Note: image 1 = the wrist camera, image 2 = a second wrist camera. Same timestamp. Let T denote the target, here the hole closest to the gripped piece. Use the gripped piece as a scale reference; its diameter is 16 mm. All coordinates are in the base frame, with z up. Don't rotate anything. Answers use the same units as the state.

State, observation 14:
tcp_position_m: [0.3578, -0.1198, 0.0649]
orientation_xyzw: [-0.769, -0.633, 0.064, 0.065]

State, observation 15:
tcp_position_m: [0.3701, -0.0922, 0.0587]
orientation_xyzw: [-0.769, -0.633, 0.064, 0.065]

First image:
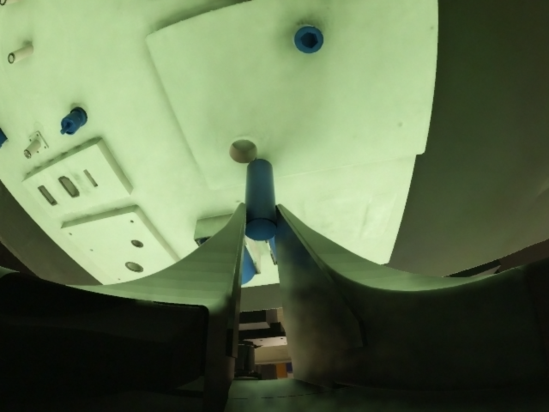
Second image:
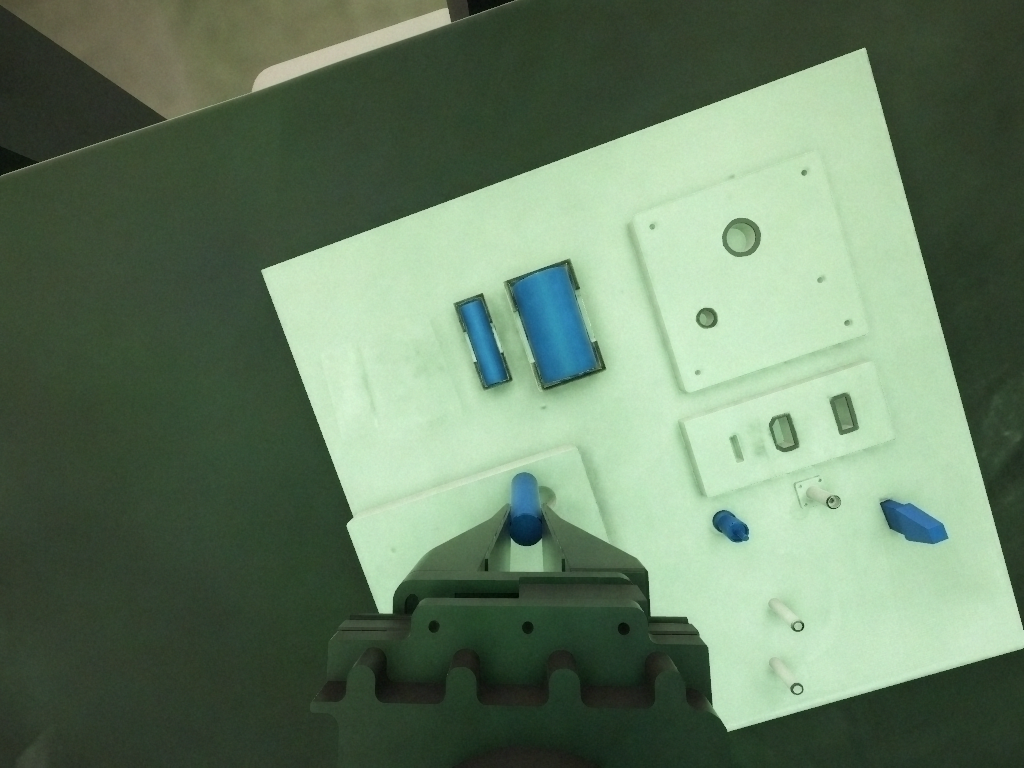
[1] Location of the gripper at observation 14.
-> [0.3578, -0.1198, 0.0649]

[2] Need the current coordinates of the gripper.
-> [0.3701, -0.0922, 0.0587]

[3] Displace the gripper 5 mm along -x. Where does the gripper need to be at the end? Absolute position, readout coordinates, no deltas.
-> [0.3651, -0.0922, 0.0587]
